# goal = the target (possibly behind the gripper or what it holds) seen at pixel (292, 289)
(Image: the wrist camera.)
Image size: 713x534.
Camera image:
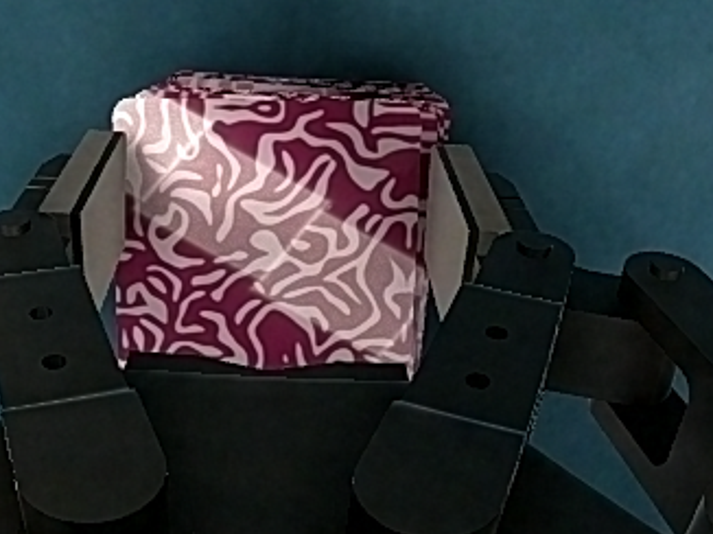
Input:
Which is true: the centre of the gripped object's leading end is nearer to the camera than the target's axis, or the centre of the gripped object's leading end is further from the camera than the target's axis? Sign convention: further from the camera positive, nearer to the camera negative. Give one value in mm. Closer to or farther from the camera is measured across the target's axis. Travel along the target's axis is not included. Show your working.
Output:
Leading end at (277, 316), target at (292, 289)
Gap along the axis ≈ 14.7 mm
Pushed straight on, it lands at (279, 286)
Its miss has a component of 2.5 px nearer to the camera
Scale that way ≈ 4.29 px/mm
Offset = 2.5 / 4.29 = 0.6 mm
Answer: -0.6

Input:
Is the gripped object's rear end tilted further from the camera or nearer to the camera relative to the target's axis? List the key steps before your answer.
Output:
If it were straight, the gripped object would be seen about 26° from end-on
It's seen about 19° from end-on
Its rear end leans 26 - 19 = 7° nearer to the camera, so its leading end points further from the camera
Answer: nearer

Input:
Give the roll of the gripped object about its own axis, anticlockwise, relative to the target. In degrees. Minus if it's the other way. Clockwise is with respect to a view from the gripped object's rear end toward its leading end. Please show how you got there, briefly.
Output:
Across its leading end, its midline runs from (130, 305) to (424, 323)
Matched to the target, that would run from (130, 303) to (424, 325)
So it's rolled about 1° anticlockwise
Answer: 1

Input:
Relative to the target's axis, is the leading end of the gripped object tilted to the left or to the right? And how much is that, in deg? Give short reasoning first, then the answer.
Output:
Leading end at (277, 316)
10 mm back along its center line: (276, 334)
If it were straight, that would be at (276, 340)
The difference has a component of 0.7 px to the right
At about 5.44 px/mm, that's 0.7 / 5.44 = 0.1 mm
Its rear end leans asin(0.1 / 10) = 1° that way, so its leading end points to the left
Answer: left, 1°
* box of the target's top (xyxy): [153, 74, 453, 463]
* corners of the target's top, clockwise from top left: (165, 74), (453, 97), (400, 463), (153, 444)
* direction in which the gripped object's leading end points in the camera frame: [0.02, -0.09, 1.00]
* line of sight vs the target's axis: 24°
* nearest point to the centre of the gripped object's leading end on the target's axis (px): (291, 319)
